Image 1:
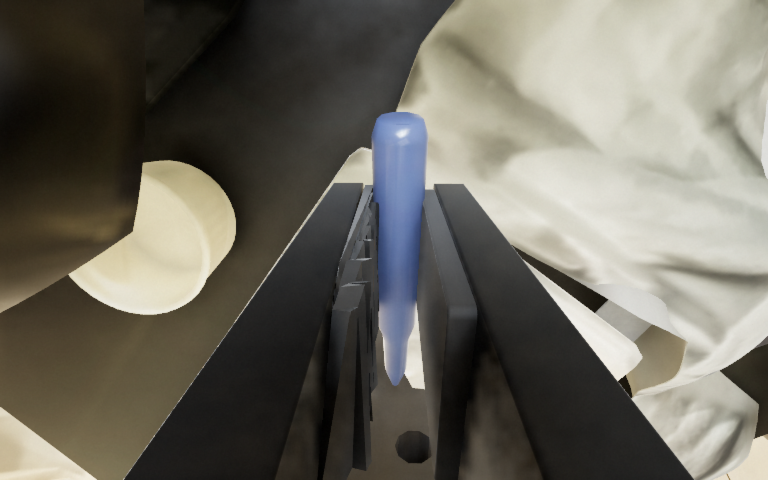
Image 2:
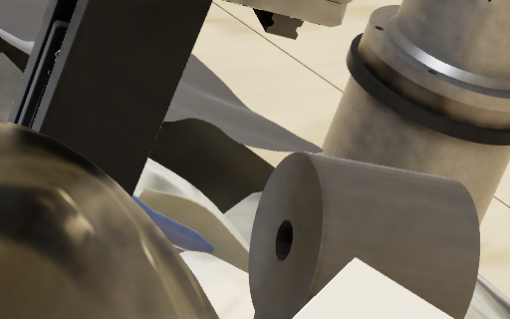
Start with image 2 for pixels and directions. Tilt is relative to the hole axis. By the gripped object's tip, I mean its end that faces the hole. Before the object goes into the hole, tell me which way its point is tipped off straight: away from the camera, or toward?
Away

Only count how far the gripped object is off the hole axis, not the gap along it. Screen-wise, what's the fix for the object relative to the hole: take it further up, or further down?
Take it further up on the screen.

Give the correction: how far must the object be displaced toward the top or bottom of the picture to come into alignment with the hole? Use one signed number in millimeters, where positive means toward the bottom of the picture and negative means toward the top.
-6 mm

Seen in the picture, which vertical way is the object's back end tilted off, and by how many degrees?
Up, 13°

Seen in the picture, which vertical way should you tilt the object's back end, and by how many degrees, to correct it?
Down, 13°

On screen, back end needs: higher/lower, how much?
Lower, 13°

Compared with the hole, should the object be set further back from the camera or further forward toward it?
Further back
